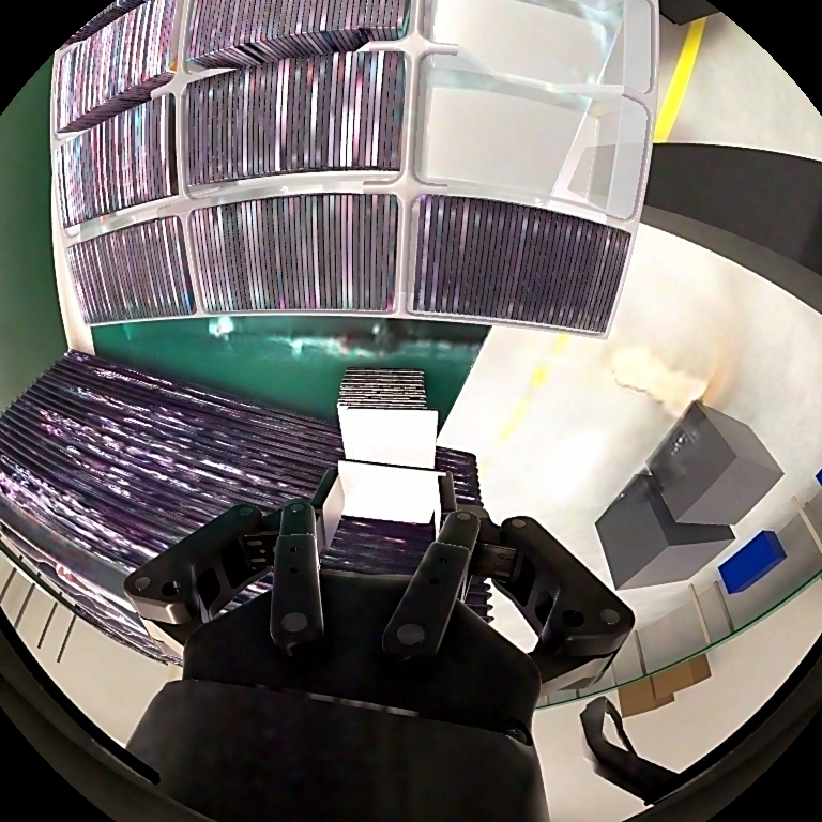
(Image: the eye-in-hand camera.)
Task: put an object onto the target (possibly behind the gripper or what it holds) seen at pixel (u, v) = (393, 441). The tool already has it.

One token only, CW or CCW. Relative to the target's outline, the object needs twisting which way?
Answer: CCW

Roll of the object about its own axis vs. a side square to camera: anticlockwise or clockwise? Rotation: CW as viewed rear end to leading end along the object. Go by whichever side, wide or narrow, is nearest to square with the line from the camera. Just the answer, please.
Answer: clockwise

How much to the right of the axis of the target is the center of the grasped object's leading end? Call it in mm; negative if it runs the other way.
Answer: 0.4

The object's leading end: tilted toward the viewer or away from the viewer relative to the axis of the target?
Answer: toward

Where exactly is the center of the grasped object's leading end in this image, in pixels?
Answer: [388, 492]

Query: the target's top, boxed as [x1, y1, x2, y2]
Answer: [345, 408, 438, 470]

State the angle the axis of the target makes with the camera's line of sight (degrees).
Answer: 43°

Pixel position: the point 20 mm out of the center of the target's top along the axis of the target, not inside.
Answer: [390, 468]

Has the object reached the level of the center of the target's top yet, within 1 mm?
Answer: no

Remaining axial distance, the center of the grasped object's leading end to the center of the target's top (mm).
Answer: 35.2 mm

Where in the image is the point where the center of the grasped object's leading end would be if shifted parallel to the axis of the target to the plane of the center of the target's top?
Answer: [393, 443]
